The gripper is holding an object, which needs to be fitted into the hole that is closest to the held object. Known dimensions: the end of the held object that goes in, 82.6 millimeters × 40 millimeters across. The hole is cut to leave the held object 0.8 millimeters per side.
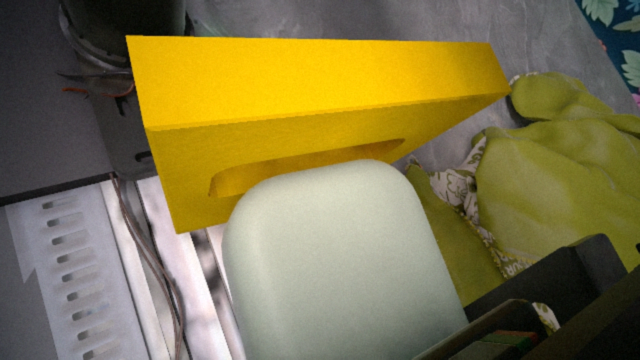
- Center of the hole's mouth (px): (310, 168)
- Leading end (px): (308, 176)
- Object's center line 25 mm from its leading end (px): (326, 230)
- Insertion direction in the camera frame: [-0.30, -0.94, 0.19]
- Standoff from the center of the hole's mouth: 2 mm
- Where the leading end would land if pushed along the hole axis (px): (307, 171)
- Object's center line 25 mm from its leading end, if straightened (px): (325, 231)
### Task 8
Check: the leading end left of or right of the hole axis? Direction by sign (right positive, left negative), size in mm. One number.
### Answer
-2
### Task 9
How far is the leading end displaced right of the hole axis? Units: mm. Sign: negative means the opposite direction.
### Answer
-2
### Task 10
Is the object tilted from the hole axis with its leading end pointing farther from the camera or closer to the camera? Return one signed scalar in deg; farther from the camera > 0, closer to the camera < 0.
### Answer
1
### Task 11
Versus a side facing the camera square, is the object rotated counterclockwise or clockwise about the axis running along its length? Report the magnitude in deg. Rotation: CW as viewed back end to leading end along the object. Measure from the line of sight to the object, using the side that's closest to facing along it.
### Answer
25° clockwise
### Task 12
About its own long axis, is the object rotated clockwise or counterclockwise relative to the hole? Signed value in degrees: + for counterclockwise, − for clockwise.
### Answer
0
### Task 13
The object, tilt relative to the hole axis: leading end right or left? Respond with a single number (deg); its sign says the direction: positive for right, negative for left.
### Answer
-1
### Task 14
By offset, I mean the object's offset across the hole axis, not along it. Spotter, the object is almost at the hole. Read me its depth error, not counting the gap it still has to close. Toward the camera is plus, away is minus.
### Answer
-4 mm
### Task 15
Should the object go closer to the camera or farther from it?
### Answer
Closer
